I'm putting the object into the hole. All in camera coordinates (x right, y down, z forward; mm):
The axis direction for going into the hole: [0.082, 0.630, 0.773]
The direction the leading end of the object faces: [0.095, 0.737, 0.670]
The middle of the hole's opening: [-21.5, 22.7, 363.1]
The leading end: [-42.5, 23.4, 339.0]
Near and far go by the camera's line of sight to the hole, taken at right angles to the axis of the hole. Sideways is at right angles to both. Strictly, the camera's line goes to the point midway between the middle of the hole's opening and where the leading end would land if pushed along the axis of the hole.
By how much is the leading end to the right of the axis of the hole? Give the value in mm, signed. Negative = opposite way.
-22.9
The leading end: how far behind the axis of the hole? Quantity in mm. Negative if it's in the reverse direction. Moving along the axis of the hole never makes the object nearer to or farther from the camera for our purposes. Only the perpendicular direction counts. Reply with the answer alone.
-10.2
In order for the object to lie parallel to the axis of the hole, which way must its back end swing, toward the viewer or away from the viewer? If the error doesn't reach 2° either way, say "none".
toward
